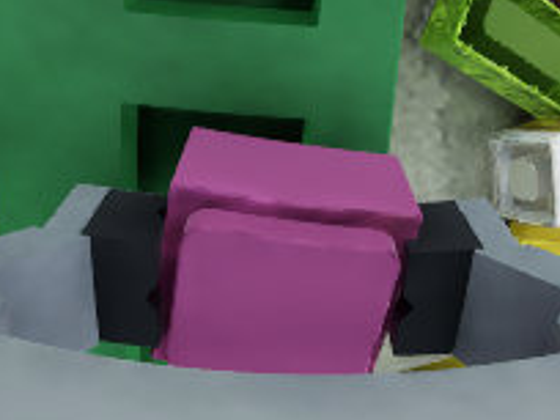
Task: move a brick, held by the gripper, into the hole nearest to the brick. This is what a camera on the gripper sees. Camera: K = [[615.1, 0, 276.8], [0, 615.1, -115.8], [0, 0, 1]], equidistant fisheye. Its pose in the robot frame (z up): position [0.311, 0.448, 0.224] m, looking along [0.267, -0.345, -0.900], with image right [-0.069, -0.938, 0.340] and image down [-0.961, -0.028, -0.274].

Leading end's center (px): [279, 229]
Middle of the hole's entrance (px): [210, 195]
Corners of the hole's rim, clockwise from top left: [120, 102], [311, 118], [295, 275], [121, 258]
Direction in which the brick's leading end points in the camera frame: [0.01, 0.00, 1.00]
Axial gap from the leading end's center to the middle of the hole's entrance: 11.0 mm
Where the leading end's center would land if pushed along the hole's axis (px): [279, 198]
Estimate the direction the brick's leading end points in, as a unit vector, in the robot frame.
[0.26, -0.36, -0.90]
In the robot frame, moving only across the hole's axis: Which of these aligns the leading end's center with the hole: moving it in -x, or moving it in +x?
+x
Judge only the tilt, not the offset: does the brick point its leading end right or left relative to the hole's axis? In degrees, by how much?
Right, 0.7°
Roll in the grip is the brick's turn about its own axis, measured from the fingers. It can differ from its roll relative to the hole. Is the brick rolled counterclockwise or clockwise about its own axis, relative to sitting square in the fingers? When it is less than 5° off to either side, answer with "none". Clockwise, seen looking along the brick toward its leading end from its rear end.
Clockwise
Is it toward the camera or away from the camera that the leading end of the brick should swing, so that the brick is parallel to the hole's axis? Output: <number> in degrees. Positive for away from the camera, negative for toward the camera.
+1.6
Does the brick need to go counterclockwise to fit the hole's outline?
Yes
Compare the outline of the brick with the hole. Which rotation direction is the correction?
Counterclockwise
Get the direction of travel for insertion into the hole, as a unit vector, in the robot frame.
[0.24, -0.34, -0.91]
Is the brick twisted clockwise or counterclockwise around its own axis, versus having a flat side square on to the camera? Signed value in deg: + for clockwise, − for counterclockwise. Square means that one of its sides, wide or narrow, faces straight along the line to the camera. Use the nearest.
+8.2
